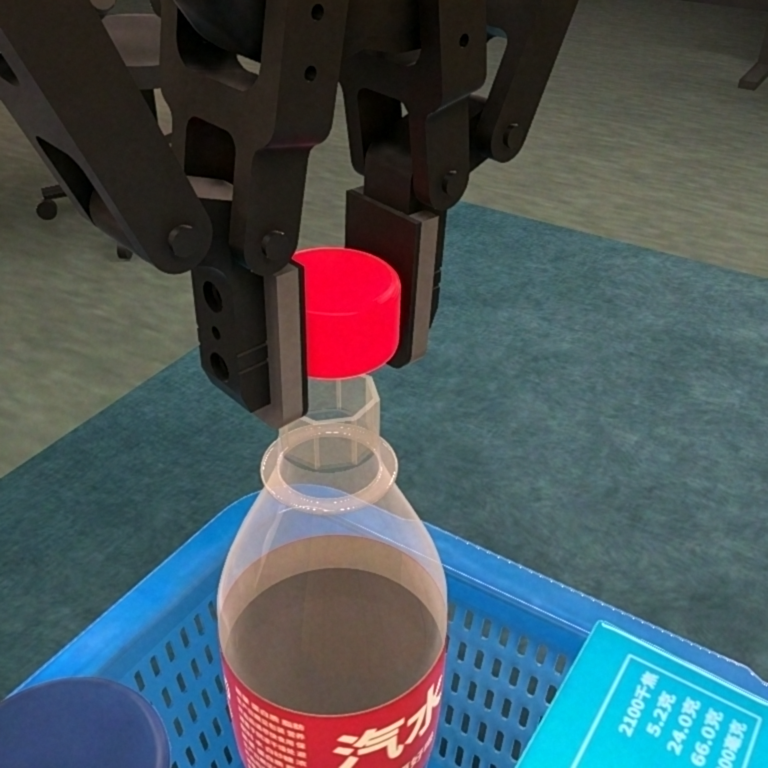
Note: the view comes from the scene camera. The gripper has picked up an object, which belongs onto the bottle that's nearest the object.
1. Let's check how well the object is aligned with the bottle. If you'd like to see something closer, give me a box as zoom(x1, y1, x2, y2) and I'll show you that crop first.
zoom(210, 260, 470, 520)
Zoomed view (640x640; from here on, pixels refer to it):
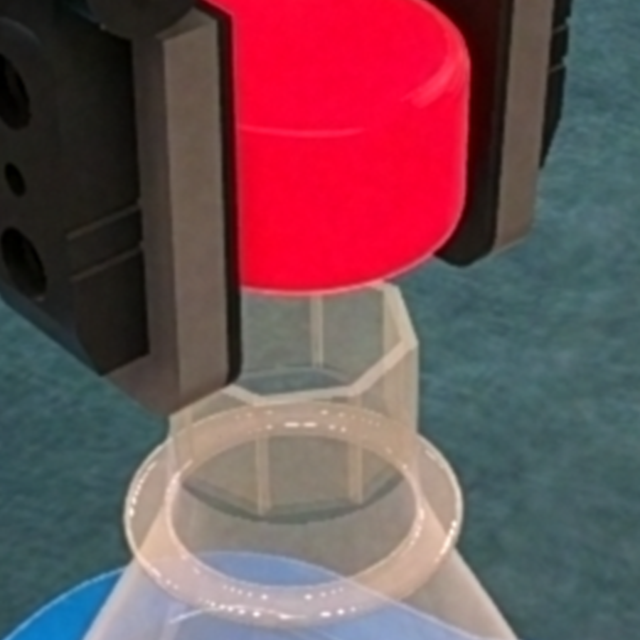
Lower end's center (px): (299, 206)
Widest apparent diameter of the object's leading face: 327 px
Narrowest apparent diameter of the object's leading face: 179 px
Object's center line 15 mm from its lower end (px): (297, 59)
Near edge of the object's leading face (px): (302, 301)
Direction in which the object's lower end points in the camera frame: [-0.02, 0.81, 0.59]
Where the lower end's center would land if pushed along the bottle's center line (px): (302, 318)
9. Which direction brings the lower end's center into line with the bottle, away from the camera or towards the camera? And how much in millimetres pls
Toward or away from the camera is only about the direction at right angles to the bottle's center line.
Towards, 1.4 mm
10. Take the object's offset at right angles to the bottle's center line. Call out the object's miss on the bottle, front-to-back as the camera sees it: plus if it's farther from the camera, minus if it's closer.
+1.4 mm
